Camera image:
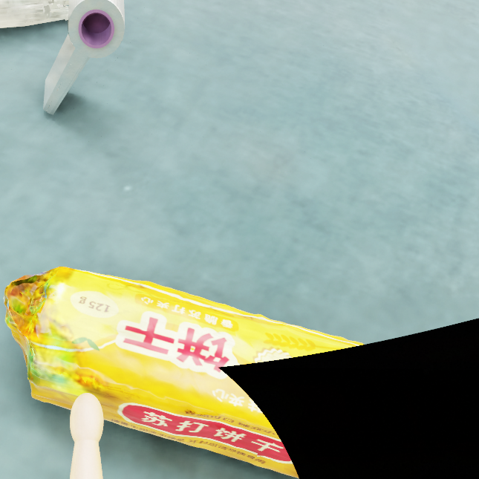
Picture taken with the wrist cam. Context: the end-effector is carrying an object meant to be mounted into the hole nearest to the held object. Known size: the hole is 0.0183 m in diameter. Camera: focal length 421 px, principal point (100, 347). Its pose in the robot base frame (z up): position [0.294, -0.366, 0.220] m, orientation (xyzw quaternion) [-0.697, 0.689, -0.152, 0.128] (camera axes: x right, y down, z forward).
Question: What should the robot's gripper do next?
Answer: Move the object 3 mm to the right and 4 mm toward the viewer. Then guide it straight in.
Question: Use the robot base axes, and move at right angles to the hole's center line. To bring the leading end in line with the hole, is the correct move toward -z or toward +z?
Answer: +z
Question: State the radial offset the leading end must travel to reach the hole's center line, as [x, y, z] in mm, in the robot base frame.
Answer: [0.0, -2.7, 4.3]
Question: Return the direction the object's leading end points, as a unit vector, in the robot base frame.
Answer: [1.00, 0.01, -0.03]
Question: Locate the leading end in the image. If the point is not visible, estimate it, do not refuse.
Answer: (86, 393)
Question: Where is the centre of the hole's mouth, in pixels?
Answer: (96, 29)
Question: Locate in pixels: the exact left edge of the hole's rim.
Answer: (81, 29)
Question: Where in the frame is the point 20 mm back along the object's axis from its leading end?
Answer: (86, 443)
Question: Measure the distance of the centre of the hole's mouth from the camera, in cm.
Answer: 32.1 cm
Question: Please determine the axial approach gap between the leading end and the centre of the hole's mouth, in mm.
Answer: 228
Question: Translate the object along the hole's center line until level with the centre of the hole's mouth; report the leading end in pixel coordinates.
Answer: (91, 36)
